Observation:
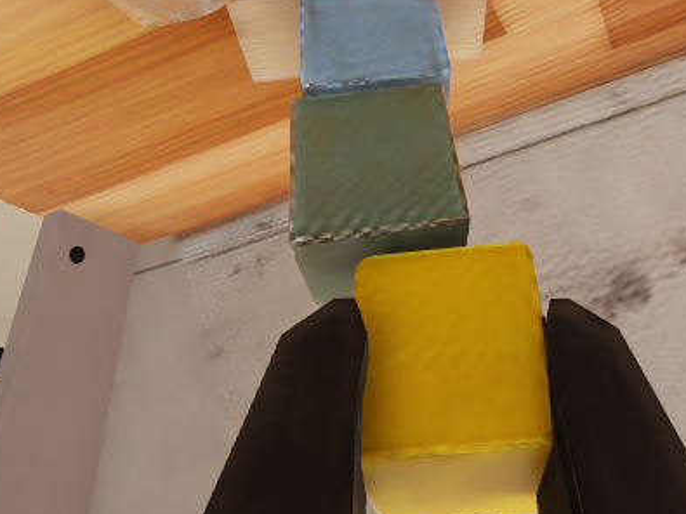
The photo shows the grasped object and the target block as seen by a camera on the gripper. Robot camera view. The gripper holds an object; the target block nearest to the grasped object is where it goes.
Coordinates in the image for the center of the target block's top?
[385, 266]

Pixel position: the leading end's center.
[451, 292]

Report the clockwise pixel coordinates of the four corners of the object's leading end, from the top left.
[356, 254], [528, 237], [533, 325], [387, 339]

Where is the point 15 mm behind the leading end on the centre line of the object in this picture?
[455, 382]

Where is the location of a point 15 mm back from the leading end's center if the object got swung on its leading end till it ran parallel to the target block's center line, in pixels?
[467, 387]

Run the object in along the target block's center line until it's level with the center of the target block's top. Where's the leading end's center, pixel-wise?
[446, 260]

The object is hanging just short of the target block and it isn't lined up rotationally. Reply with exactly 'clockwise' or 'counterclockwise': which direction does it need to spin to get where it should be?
clockwise

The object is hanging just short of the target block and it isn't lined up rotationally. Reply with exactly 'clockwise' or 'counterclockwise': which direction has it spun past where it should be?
counterclockwise

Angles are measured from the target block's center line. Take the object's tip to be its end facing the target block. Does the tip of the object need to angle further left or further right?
Further left

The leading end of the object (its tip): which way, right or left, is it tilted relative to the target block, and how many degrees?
Right, 7°

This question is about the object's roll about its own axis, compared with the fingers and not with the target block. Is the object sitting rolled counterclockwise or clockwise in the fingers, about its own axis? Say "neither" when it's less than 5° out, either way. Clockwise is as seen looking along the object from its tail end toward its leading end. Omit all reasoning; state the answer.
counterclockwise

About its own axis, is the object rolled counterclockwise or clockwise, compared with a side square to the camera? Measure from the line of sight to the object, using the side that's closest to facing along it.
counterclockwise

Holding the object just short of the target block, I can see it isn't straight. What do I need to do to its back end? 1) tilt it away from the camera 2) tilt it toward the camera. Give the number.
1

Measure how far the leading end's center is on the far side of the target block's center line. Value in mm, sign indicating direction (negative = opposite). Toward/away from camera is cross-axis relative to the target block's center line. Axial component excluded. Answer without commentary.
+2
